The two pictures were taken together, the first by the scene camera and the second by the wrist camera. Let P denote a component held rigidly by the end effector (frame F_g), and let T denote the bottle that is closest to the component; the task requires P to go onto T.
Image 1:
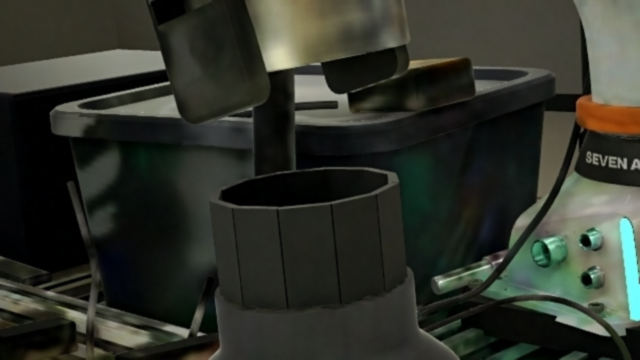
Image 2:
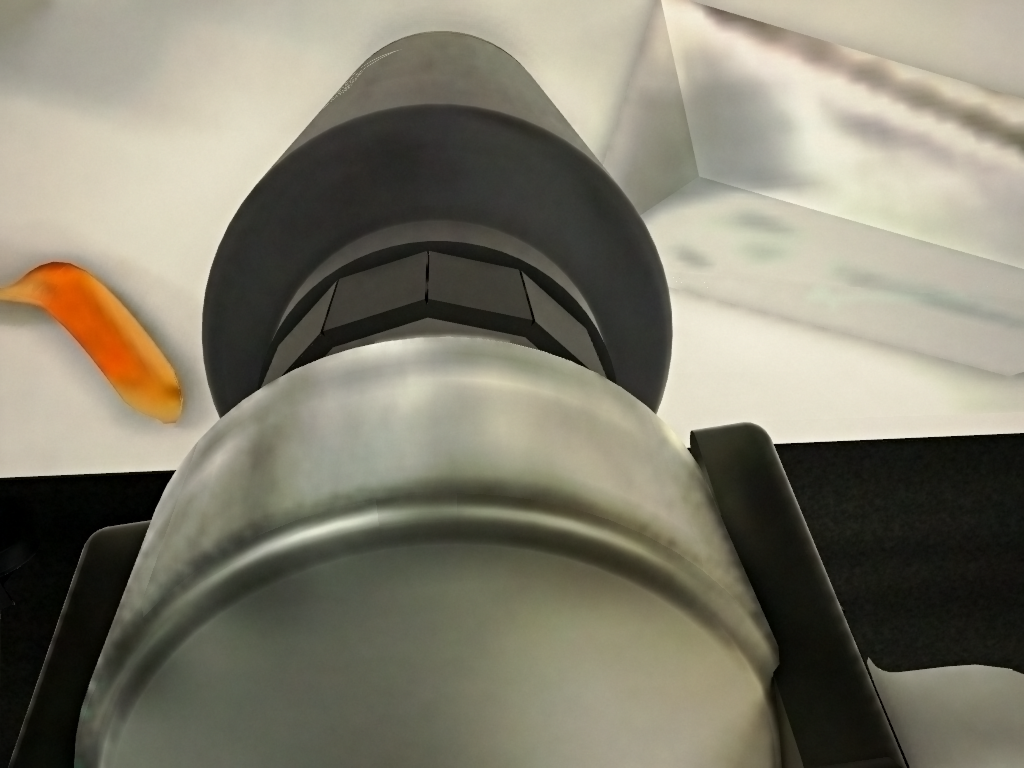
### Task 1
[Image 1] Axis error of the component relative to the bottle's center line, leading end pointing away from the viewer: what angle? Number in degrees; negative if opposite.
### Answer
-4

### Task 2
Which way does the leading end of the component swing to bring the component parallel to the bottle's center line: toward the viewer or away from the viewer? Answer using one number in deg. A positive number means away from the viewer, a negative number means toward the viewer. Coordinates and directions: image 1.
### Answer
4

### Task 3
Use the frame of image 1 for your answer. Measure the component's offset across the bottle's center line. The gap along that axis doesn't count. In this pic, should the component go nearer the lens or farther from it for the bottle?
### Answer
Farther

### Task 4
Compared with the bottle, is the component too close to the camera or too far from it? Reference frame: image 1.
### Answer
Too close

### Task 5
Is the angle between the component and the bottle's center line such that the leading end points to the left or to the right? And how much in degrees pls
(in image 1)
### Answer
Right, 5 deg

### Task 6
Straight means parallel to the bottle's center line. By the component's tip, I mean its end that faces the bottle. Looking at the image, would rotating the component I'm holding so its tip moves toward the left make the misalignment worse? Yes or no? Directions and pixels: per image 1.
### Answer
No
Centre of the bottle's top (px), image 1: (304, 185)
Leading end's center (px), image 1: (299, 63)
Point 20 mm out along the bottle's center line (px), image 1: (295, 98)
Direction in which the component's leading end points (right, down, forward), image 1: [0.19, 0.98, 0.12]
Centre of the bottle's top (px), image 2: (438, 494)
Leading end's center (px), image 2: (440, 601)
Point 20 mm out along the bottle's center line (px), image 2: (436, 585)
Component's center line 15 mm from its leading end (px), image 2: (444, 722)
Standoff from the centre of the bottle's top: 28.1 mm
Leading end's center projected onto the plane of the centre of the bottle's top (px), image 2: (442, 469)
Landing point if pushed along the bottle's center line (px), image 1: (311, 187)

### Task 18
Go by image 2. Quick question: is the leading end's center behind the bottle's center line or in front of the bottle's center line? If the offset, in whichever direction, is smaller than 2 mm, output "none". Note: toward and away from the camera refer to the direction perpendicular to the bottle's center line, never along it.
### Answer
In front

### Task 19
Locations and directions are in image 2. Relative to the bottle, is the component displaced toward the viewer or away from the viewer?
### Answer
Toward the viewer
